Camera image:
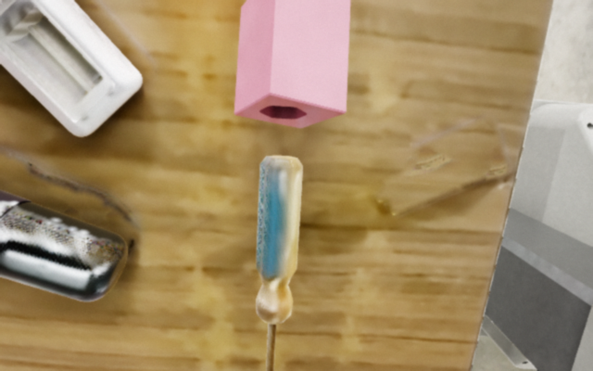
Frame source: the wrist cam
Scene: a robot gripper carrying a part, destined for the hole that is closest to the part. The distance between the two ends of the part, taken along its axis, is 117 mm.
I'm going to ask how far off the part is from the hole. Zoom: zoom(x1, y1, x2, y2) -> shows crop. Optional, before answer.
zoom(130, 80, 390, 340)
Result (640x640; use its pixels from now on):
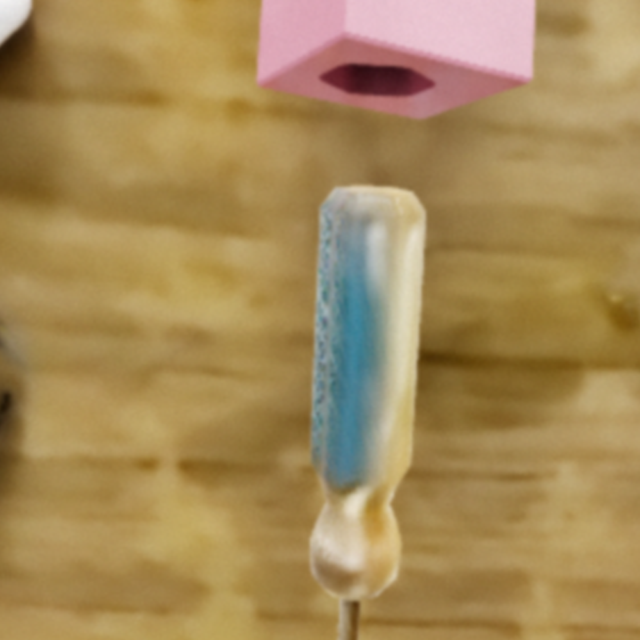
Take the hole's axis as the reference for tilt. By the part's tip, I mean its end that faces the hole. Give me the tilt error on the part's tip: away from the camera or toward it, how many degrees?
Toward the camera, 15.1°
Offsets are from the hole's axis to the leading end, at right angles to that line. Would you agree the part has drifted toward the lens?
Yes
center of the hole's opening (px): (377, 81)
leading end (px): (374, 186)
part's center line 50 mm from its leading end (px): (355, 543)
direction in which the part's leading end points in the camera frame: [0.06, -0.98, -0.18]
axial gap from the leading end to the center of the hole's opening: 15.1 mm
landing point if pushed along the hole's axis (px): (380, 72)
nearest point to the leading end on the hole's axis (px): (371, 191)
